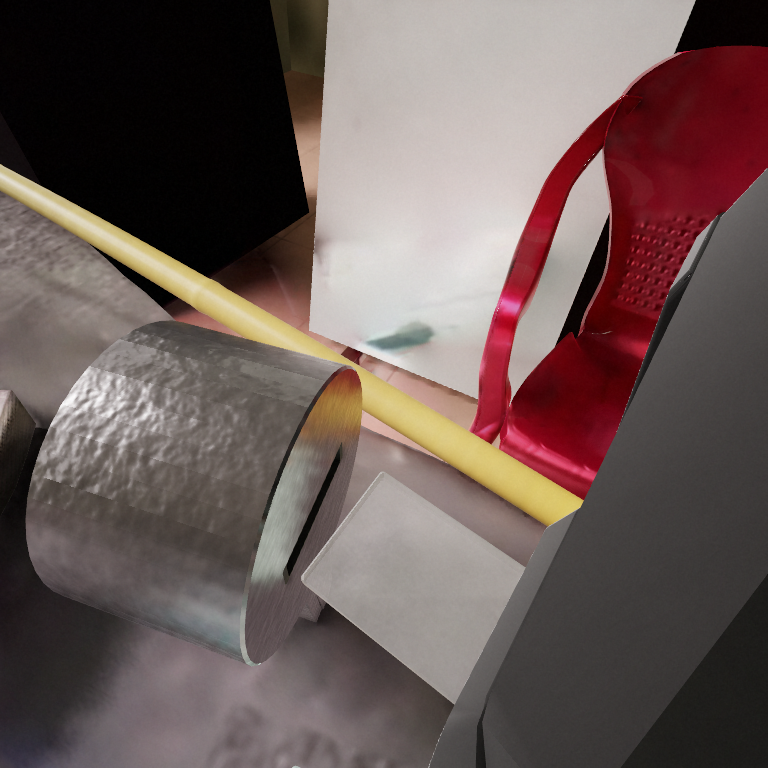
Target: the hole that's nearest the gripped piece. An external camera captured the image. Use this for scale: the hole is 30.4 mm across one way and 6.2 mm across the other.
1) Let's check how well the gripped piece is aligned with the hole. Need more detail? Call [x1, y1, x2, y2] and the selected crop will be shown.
[240, 380, 570, 710]
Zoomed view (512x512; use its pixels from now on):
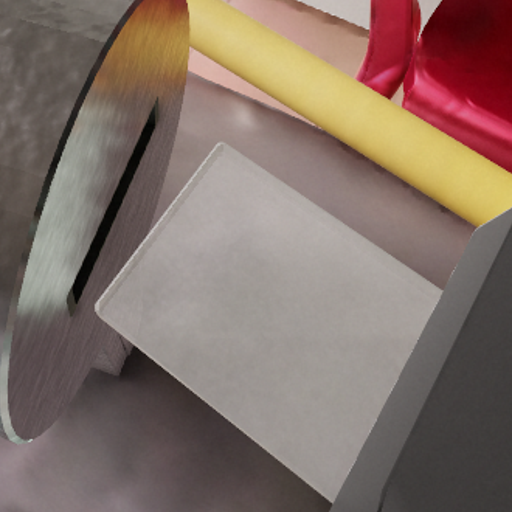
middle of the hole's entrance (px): [117, 198]
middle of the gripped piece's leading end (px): [160, 223]
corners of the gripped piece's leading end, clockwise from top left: [220, 138], [219, 150], [96, 314], [91, 307]
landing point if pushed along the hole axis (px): [113, 208]
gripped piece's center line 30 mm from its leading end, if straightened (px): [368, 288]
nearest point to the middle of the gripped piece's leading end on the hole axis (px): [164, 213]
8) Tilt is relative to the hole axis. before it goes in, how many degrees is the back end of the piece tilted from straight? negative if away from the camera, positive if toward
+3°
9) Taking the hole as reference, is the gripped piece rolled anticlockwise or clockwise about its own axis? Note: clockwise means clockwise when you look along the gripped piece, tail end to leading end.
anticlockwise
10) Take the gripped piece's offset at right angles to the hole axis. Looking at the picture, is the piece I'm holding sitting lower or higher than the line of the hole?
lower
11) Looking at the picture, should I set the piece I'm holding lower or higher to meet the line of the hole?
higher
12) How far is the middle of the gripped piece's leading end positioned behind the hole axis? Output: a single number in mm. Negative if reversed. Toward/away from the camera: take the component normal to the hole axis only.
-0.5
